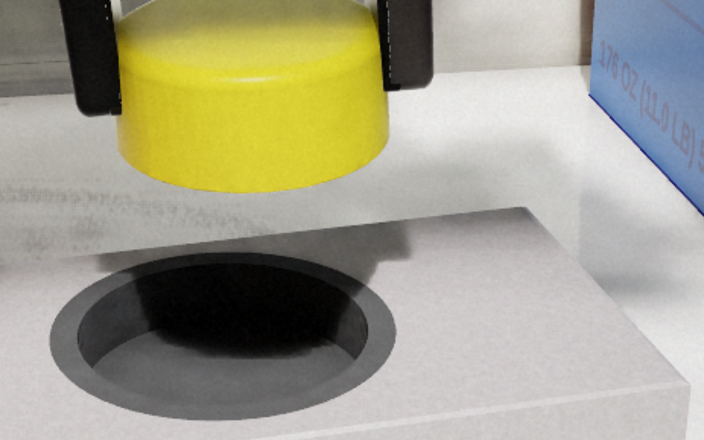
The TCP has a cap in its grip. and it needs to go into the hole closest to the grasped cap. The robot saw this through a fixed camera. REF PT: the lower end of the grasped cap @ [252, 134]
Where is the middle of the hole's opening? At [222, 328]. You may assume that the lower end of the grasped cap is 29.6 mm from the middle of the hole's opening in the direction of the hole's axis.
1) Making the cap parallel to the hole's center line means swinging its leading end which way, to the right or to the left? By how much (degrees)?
1° left

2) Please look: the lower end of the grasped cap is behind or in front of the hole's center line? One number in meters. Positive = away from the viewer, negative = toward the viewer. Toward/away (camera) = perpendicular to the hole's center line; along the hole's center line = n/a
0.0041

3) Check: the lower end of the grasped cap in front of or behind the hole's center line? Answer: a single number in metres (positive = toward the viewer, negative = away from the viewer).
-0.0041
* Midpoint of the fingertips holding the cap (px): [252, 88]
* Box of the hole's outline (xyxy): [77, 263, 367, 404]
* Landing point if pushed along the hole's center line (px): [255, 314]

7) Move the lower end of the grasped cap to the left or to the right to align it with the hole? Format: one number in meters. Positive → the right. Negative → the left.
-0.0050

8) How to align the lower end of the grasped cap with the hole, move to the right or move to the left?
Left

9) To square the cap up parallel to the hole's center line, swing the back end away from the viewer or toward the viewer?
Away

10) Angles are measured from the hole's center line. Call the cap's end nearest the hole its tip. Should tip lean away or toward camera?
toward
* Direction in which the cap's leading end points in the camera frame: [0.03, 0.90, 0.43]
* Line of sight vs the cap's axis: 66°
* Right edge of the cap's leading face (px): [389, 129]
